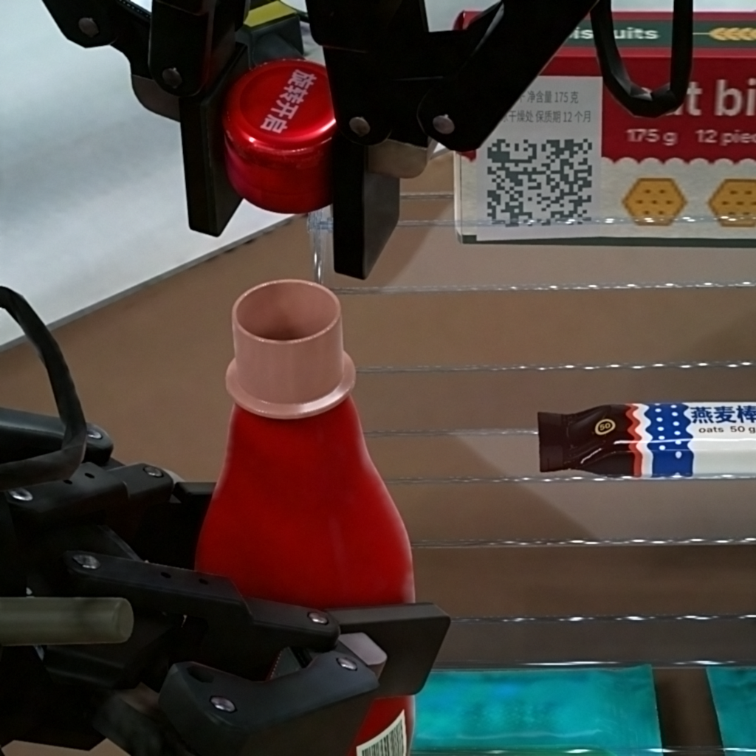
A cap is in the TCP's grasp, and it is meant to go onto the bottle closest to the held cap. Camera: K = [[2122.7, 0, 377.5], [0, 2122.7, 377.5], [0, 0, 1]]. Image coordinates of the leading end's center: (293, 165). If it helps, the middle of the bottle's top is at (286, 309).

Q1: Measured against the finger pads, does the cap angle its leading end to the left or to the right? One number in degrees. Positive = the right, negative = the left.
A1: -1
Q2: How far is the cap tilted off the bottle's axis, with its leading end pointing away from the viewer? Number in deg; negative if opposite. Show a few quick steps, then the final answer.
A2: Leading end at (293, 165)
10 mm back along its center line: (291, 132)
If it were straight, that would be at (290, 124)
The difference has a component of 6.8 px toward the viewer
At about 2.45 px/mm, that's 6.8 / 2.45 = 2.8 mm
Its back end leans asin(2.8 / 10) = 16° that way, so its leading end points away from the viewer
So: 16
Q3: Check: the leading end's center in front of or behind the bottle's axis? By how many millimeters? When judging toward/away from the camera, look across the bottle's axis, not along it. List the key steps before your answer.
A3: Leading end at (293, 165), bottle at (286, 309)
Gap along the axis ≈ 29.7 mm
Pushed straight on, it lands at (302, 281)
Its miss has a component of 27.0 px away from the viewer
Scale that way ≈ 2.63 px/mm
Offset = 27.0 / 2.63 = 10.3 mm
So: behind, 10.3 mm
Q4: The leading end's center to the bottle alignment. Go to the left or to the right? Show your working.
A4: Leading end at (293, 165), bottle at (286, 309)
Gap along the axis ≈ 29.7 mm
Pushed straight on, it lands at (302, 281)
Its miss has a component of 18.1 px to the right
Scale that way ≈ 4.61 px/mm
Offset = 18.1 / 4.61 = 3.9 mm
So: left
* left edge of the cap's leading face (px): (226, 170)
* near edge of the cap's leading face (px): (297, 215)
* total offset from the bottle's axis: 11.0 mm
